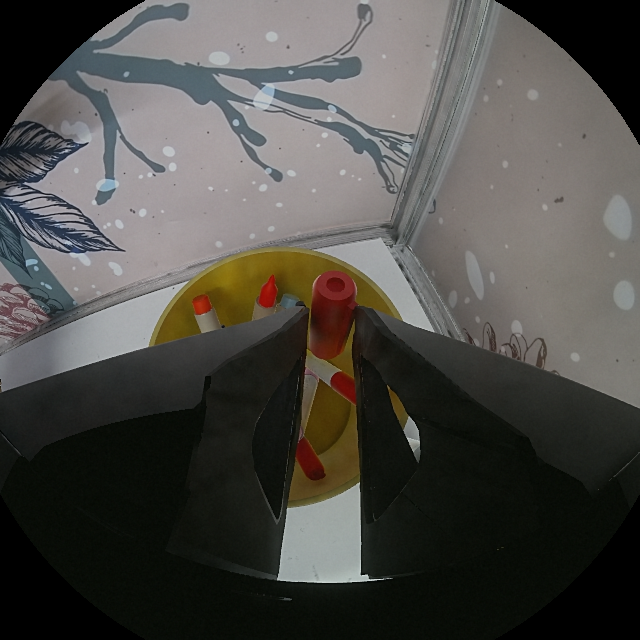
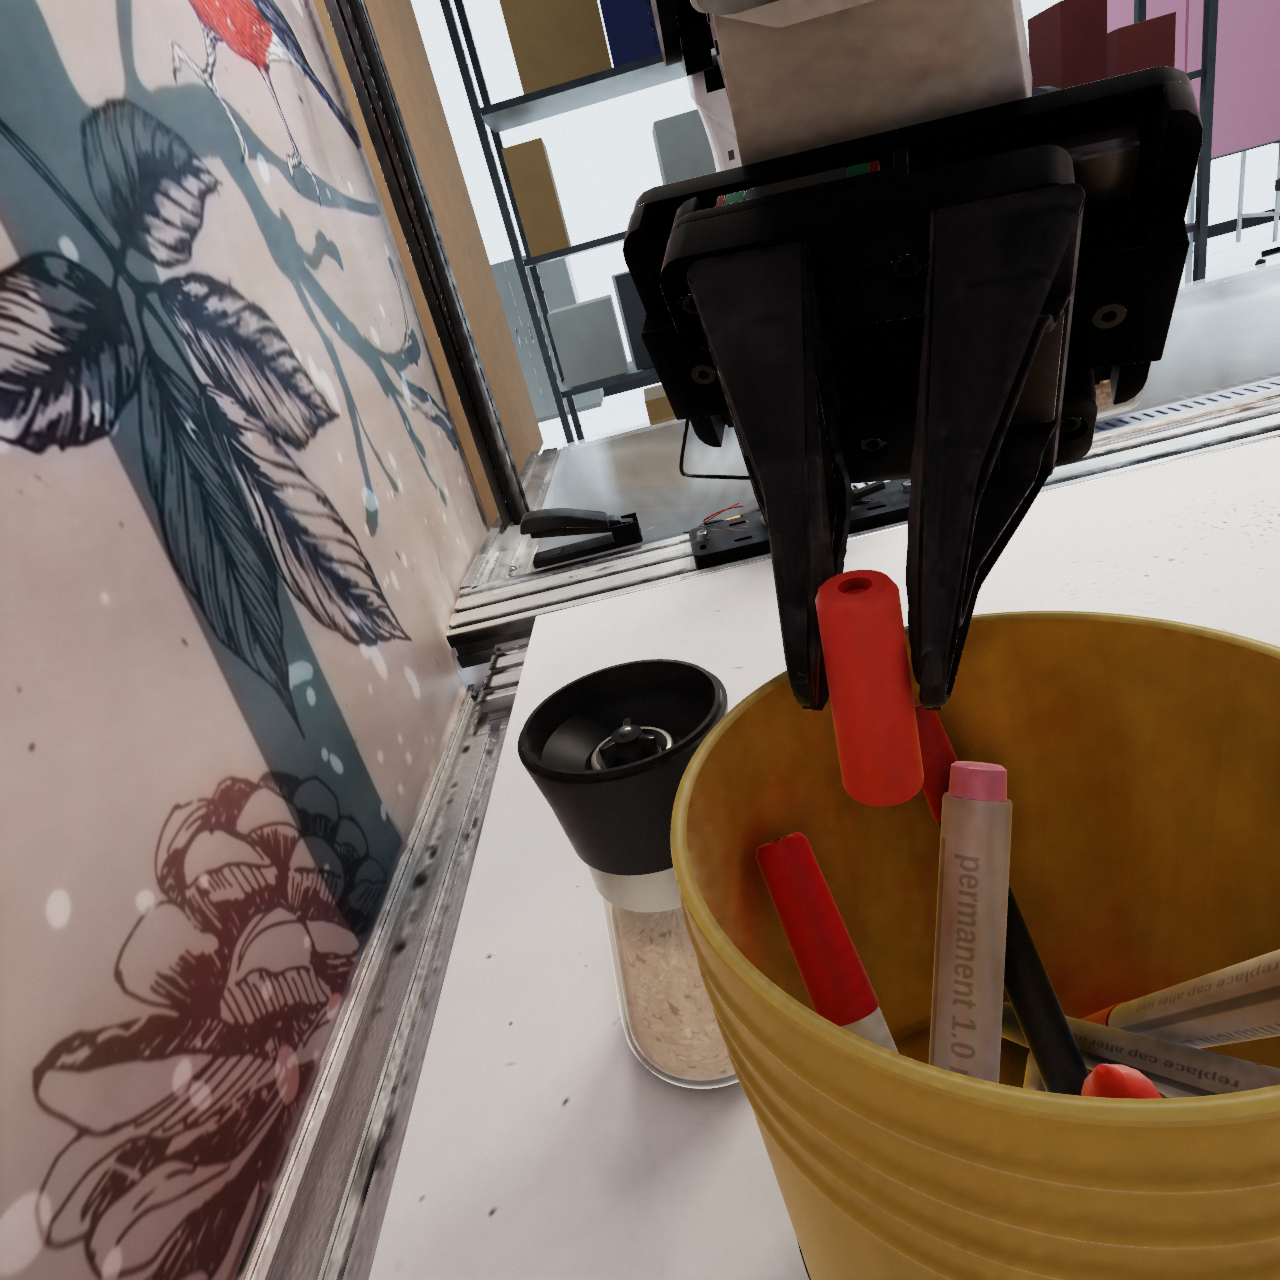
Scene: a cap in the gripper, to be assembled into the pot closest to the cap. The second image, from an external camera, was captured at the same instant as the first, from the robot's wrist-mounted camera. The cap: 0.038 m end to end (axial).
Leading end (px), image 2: (882, 780)
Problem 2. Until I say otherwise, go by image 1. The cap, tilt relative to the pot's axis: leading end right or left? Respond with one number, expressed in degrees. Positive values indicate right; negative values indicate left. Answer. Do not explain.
0
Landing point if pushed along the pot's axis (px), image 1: (325, 346)
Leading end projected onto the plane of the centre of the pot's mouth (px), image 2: (884, 790)
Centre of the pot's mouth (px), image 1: (272, 355)
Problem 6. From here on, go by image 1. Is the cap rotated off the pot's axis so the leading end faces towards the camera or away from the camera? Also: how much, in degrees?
3° towards
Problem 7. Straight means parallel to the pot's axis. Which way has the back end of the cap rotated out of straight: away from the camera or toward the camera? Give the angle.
Away from the camera, 3°
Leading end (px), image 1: (325, 344)
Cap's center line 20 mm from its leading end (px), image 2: (869, 684)
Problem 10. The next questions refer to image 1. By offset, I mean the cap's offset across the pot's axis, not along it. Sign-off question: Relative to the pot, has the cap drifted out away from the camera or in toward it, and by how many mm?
Out away from the camera, 2.9 mm
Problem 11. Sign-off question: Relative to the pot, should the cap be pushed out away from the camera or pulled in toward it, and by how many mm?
In toward the camera, 2.9 mm
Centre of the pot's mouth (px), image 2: (1015, 772)
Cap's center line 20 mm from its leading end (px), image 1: (329, 318)
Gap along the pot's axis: 2.2 mm
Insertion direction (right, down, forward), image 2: [0.24, 0.87, 0.42]
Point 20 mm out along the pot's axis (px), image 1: (265, 335)
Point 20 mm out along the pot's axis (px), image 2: (1009, 669)
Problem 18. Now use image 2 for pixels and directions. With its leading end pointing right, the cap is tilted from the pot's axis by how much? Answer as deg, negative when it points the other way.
0
